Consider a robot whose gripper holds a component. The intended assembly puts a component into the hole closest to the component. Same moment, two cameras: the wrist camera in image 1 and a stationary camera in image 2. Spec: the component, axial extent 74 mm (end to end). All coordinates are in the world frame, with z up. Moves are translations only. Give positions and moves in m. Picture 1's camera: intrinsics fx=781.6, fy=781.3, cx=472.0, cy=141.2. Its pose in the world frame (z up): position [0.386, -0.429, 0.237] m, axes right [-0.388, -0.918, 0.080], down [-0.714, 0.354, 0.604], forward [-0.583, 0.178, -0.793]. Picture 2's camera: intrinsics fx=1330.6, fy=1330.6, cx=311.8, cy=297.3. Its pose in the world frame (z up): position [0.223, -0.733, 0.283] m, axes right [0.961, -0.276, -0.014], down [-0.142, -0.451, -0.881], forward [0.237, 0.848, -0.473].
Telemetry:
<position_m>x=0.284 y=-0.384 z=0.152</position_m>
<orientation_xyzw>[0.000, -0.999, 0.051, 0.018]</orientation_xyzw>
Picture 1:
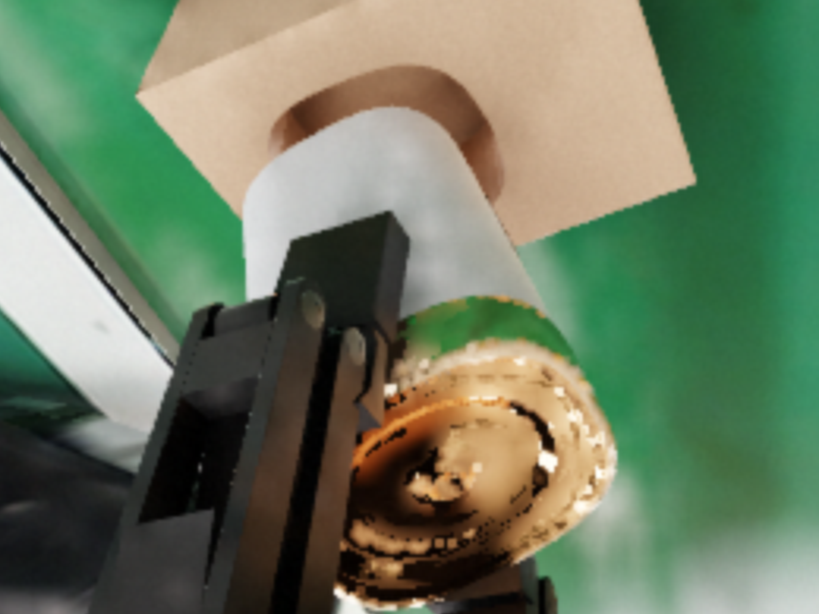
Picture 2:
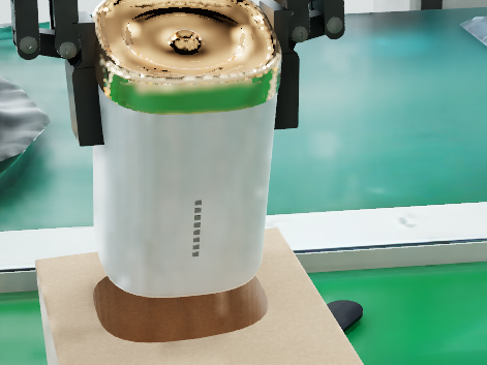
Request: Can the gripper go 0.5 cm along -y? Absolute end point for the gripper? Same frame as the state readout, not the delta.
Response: x=0.284 y=-0.389 z=0.152
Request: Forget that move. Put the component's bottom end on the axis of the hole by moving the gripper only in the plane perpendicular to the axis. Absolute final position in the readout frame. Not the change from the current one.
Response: x=0.283 y=-0.389 z=0.152
